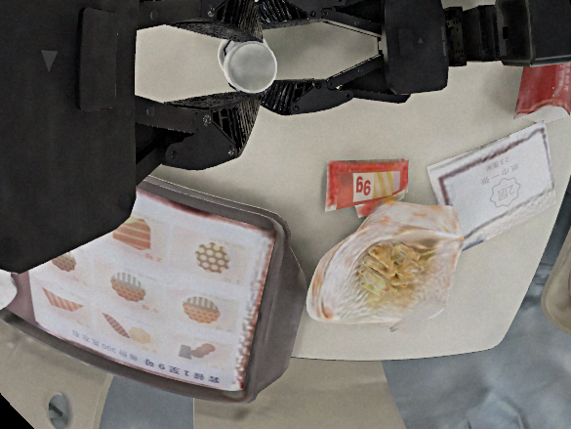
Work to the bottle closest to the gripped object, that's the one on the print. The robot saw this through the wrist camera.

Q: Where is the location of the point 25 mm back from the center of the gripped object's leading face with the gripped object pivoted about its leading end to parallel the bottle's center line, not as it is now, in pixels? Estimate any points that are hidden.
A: [243, 66]
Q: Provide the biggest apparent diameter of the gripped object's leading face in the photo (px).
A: 46 px
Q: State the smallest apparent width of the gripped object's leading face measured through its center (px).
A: 44 px
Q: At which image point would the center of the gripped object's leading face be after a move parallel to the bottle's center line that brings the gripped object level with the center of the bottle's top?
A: [246, 67]
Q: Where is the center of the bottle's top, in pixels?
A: [240, 52]
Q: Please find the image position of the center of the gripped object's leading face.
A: [245, 66]
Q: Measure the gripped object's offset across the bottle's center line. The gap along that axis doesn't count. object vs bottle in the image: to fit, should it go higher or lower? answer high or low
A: high
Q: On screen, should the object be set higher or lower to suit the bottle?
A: higher
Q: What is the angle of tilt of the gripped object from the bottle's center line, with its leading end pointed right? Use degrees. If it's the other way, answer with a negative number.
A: -11
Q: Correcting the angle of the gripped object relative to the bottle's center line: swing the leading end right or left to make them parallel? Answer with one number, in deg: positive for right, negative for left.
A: 11
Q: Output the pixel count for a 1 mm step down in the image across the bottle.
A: 1.6
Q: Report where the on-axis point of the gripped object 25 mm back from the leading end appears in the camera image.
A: [252, 67]
